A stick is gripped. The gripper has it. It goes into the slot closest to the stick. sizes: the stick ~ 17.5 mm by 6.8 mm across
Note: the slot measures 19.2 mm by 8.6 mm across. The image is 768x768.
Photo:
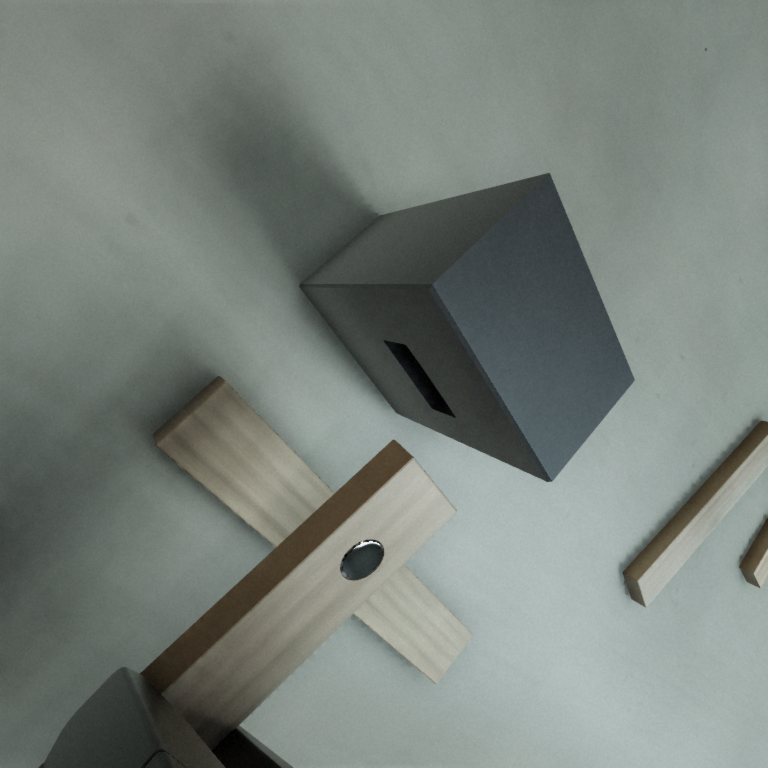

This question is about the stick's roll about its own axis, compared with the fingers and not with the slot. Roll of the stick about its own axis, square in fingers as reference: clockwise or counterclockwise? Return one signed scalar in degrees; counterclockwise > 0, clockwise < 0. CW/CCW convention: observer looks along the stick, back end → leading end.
-7
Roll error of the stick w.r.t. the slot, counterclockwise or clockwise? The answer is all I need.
clockwise
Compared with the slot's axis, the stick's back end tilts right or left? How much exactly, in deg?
left, 4°
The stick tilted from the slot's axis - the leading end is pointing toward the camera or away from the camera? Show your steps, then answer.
Leading end at [427, 475]
50 mm back along its center line: [199, 692]
If it were straight, that would be at [200, 725]
The difference has a component of 18.0 px away from the camera
At about 3.16 px/mm, that's 18.0 / 3.16 = 5.7 mm
Its back end leans asin(5.7 / 50) = 7° that way, so its leading end points toward the camera
Answer: toward
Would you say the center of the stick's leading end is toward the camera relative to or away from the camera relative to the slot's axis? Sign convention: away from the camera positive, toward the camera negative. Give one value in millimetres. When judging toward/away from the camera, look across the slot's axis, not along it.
-4.8
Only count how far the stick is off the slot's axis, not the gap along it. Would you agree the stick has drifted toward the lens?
Yes
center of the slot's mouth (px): [420, 379]
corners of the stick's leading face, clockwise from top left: [393, 437], [414, 456], [458, 512], [437, 492]
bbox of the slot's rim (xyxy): [382, 339, 457, 418]
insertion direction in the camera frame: [0.69, -0.68, 0.25]
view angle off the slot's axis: 72°
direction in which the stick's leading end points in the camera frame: [0.74, -0.66, 0.13]
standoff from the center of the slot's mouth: 13.5 mm
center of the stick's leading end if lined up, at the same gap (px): [372, 429]
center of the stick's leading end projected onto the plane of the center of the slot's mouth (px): [476, 421]
